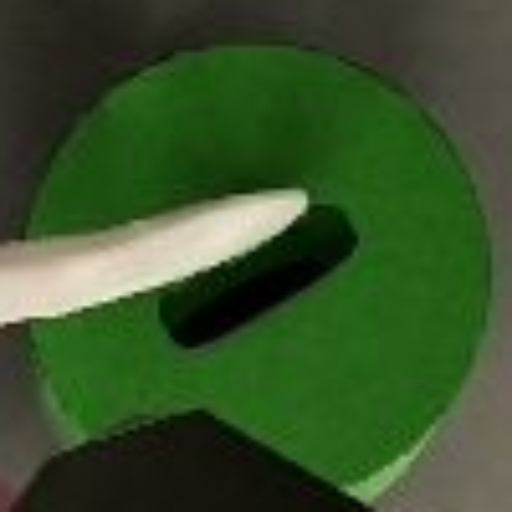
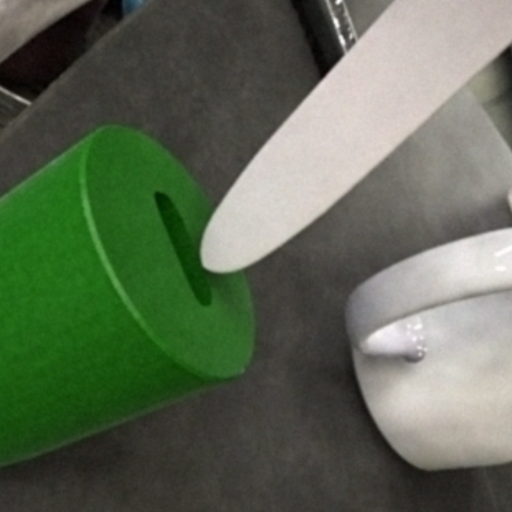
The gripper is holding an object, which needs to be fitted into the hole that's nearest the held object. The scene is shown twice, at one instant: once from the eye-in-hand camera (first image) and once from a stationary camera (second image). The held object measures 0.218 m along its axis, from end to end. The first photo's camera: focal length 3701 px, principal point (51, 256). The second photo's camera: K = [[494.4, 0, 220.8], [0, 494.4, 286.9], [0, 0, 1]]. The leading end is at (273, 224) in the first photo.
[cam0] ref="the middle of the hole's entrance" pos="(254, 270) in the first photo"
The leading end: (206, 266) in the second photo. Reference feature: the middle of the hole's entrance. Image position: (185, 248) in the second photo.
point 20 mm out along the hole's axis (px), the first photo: (260, 237)
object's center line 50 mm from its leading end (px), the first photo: (156, 248)
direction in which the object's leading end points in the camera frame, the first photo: [0.25, -0.05, 0.97]
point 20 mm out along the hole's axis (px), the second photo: (294, 189)
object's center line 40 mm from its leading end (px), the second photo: (399, 70)
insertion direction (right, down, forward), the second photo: [-0.83, 0.40, 0.39]
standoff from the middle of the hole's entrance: 1.0 mm
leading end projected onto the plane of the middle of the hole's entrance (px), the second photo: (201, 268)
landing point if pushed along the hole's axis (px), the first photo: (273, 226)

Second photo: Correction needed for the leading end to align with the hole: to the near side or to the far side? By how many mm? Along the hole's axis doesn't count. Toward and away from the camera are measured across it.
near side, 1.9 mm

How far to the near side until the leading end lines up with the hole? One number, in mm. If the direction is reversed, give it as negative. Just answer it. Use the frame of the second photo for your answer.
1.9

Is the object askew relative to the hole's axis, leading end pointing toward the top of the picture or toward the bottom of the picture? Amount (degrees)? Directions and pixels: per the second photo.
down, 17 deg

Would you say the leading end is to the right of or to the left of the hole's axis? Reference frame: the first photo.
right
